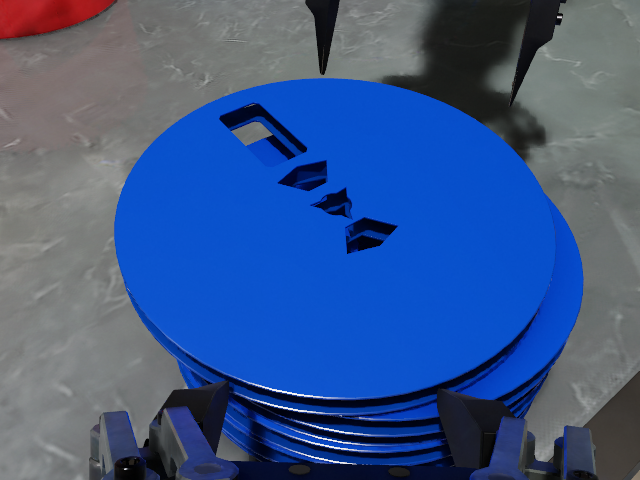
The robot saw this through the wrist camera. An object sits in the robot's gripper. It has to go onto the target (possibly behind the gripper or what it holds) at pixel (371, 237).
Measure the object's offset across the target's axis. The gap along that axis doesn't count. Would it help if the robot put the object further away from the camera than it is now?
Yes
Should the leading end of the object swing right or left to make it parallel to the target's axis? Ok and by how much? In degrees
right, 1°
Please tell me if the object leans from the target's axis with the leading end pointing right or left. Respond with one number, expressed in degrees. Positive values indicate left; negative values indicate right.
1
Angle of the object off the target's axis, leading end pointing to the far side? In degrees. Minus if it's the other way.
4
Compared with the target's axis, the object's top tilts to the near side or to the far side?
near side
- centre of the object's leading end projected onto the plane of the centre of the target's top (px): [334, 238]
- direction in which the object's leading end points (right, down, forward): [-0.03, 0.67, 0.74]
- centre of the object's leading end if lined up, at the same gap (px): [373, 222]
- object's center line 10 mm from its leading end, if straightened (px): [335, 205]
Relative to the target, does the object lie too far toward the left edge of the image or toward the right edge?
It lies too far toward the left edge.
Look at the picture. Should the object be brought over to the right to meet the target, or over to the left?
right
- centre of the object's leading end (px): [334, 223]
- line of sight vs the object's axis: 43°
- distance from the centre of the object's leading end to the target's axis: 16 mm
